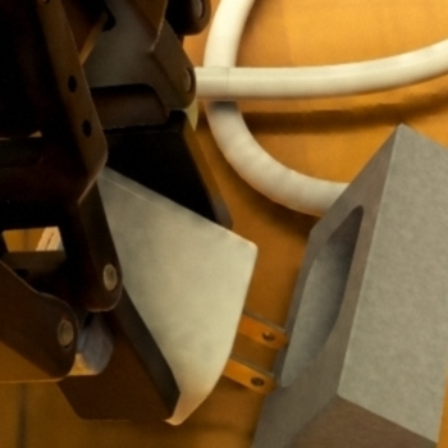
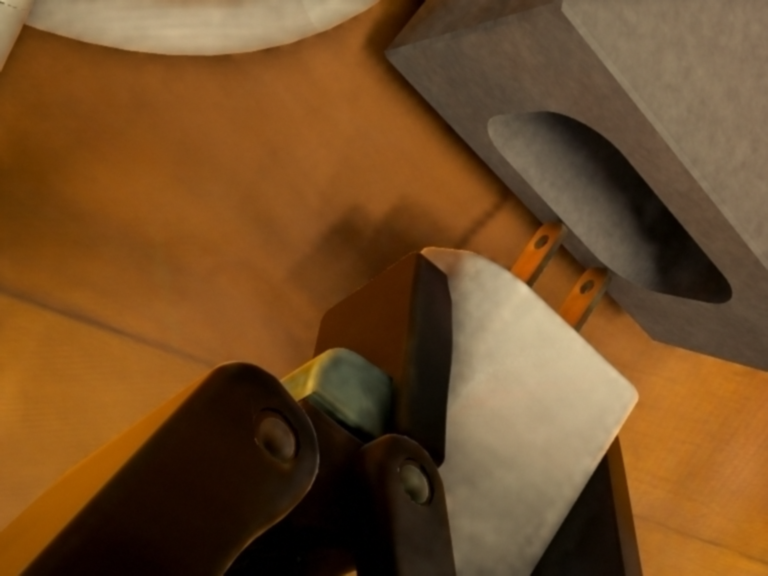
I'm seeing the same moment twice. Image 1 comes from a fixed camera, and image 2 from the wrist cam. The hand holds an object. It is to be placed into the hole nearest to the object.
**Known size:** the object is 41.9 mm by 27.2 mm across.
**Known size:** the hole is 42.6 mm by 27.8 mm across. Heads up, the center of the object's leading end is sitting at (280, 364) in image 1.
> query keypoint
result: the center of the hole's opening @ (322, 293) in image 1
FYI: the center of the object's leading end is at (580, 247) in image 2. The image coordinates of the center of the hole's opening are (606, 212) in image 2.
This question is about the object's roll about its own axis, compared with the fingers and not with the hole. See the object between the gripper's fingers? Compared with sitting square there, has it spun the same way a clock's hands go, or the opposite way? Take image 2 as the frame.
It has spun the opposite way to a clock's hands, by 2°.
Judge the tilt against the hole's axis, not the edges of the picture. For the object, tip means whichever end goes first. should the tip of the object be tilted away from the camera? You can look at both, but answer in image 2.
no
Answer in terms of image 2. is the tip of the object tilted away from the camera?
yes
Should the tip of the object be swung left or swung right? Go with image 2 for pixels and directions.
It should be swung right.
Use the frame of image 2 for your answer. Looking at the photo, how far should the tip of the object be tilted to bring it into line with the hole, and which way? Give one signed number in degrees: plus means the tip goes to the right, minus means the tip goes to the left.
2°
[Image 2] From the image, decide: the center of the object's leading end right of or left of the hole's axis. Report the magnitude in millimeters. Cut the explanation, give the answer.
0.1 mm left
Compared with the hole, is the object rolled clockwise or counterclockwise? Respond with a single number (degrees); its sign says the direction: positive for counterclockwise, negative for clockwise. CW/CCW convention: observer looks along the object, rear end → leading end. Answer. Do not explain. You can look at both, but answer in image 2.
1
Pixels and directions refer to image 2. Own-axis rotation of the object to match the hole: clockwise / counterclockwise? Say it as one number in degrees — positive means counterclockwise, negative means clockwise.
-1
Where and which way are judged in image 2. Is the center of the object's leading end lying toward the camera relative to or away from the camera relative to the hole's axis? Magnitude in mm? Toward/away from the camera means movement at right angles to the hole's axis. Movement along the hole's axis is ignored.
18.7 mm away
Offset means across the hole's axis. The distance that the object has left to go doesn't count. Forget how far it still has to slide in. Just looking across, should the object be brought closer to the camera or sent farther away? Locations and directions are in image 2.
closer
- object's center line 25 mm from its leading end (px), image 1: (181, 315)
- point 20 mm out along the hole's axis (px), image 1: (242, 254)
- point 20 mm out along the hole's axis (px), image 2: (530, 318)
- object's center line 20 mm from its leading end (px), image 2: (517, 341)
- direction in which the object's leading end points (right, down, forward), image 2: [0.57, -0.80, 0.19]
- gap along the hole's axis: 0.2 mm
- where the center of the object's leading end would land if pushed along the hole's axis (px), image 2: (581, 246)
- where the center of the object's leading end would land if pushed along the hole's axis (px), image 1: (281, 365)
